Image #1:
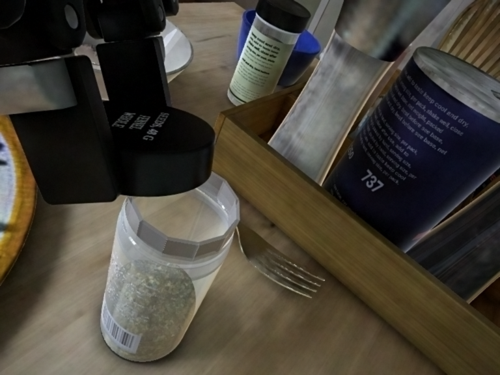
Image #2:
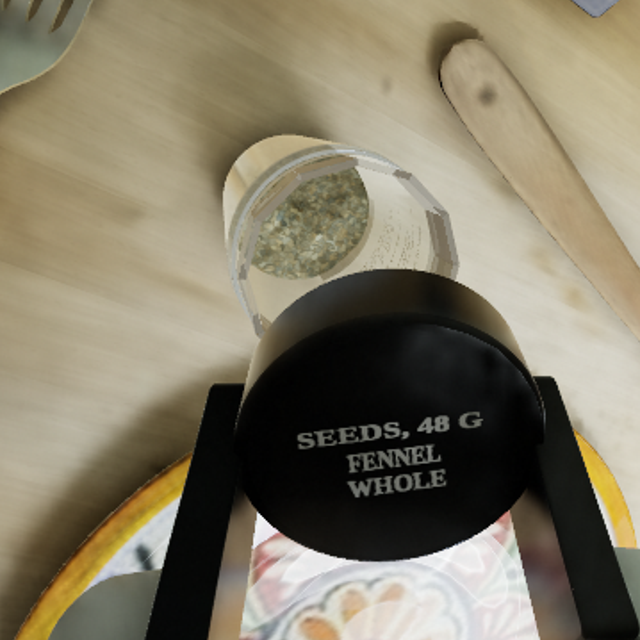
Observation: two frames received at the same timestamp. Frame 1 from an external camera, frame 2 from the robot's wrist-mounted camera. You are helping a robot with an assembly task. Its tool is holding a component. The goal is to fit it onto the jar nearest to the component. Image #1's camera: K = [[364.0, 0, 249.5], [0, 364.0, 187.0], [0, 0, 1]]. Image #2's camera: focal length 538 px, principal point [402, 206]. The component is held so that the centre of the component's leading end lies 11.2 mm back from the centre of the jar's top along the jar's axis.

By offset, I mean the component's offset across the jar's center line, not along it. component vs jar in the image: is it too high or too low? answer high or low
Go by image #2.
low
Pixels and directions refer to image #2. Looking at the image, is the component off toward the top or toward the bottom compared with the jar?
It's off toward the bottom of the image.
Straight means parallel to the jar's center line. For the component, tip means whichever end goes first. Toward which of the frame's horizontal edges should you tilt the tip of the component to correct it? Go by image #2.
Toward the bottom edge
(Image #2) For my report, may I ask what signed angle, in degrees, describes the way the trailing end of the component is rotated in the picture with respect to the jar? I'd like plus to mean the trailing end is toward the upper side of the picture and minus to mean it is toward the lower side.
-11°
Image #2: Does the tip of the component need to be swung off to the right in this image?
No.
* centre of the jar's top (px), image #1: [187, 198]
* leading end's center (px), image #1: [141, 161]
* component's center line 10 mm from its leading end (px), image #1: [143, 133]
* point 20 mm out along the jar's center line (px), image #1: [202, 158]
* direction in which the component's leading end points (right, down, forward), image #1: [-0.19, 0.87, 0.46]
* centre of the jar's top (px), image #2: [356, 271]
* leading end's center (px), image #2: [387, 391]
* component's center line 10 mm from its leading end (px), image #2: [391, 435]
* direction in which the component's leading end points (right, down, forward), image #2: [-0.09, -0.34, 0.93]
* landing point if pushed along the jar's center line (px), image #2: [370, 364]
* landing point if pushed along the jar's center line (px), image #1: [136, 183]
